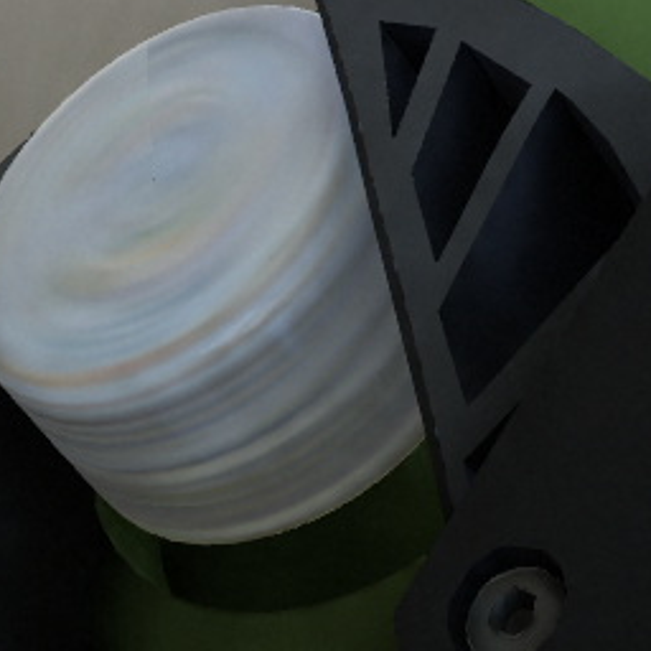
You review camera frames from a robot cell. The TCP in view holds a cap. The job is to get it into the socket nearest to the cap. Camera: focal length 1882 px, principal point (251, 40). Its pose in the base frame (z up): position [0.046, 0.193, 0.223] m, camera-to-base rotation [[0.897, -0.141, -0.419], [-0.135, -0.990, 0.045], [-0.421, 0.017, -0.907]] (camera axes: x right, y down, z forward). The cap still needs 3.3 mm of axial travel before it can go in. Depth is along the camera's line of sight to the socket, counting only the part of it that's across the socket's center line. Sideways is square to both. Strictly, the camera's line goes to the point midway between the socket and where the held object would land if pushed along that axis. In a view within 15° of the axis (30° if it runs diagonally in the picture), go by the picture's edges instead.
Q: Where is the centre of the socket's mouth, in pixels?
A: (317, 370)
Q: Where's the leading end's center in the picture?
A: (289, 329)
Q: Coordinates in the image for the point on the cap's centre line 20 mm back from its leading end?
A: (158, 185)
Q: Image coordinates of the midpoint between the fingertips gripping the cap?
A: (201, 95)
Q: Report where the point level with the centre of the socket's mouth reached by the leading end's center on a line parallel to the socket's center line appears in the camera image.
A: (306, 352)
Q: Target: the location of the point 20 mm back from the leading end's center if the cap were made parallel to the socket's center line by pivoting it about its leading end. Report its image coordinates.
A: (175, 180)
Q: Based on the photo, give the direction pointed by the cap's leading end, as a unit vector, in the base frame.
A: [0.15, -0.69, -0.71]
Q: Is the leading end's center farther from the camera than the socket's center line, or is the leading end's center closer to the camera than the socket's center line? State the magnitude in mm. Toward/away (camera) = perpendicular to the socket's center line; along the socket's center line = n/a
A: farther, 2.5 mm
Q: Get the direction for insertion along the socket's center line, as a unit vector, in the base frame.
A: [0.07, -0.70, -0.71]
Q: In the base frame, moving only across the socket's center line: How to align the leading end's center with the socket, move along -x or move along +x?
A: +x
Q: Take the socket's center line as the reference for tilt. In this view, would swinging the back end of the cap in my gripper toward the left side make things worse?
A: Yes
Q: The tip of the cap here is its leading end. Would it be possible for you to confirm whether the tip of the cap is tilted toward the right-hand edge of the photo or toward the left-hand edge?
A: It is tilted toward the right-hand edge.
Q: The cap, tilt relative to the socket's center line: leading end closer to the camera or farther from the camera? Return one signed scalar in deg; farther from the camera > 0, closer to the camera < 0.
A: -3
